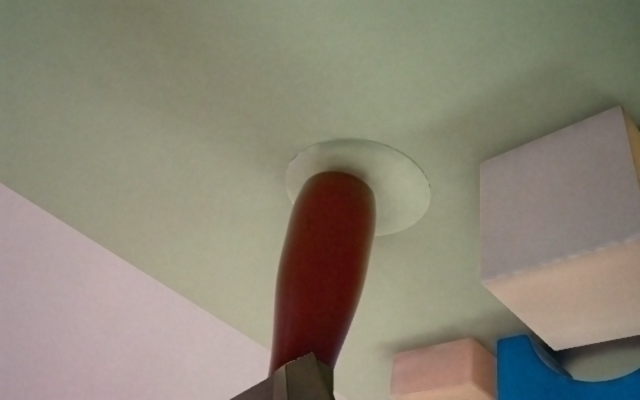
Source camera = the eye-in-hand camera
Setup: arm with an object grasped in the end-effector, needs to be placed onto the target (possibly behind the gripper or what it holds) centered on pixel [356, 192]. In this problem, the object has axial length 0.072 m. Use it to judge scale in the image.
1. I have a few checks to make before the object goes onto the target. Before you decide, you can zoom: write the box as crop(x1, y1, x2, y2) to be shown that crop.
crop(210, 40, 570, 400)
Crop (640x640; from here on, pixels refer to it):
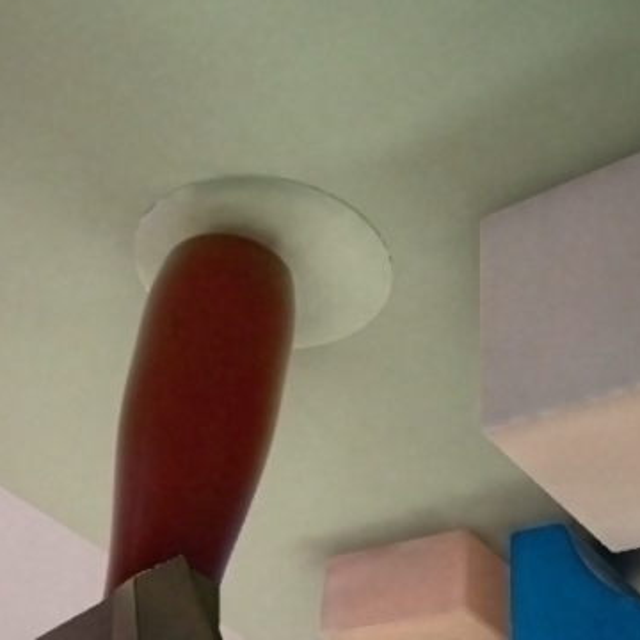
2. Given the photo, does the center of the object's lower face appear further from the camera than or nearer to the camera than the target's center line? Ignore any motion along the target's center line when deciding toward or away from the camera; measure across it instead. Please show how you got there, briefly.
Leading end at (229,276), target at (260,271)
Gap along the axis ≈ 3.1 mm
Pushed straight on, it lands at (232,258)
Its miss has a component of 8.7 px nearer to the camera
Scale that way ≈ 4.99 px/mm
Offset = 8.7 / 4.99 = 1.7 mm
Final answer: Nearer
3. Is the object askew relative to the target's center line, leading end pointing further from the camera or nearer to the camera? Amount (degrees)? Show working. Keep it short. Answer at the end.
If it were straight, the object would be seen about 50° from end-on
It's seen about 49° from end-on
Its back end leans 50 - 49 = 1° nearer to the camera, so its leading end points further from the camera
Final answer: Further, 1°
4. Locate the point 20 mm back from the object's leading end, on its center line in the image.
(201,403)
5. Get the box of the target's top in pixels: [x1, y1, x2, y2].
[132, 178, 392, 350]
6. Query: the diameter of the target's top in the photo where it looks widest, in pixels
261 px
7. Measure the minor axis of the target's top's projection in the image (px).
169 px
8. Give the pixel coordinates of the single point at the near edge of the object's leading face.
(236,229)
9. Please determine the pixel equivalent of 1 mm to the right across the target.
7.7
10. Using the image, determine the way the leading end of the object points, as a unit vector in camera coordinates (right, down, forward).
[0.18, -0.74, 0.65]
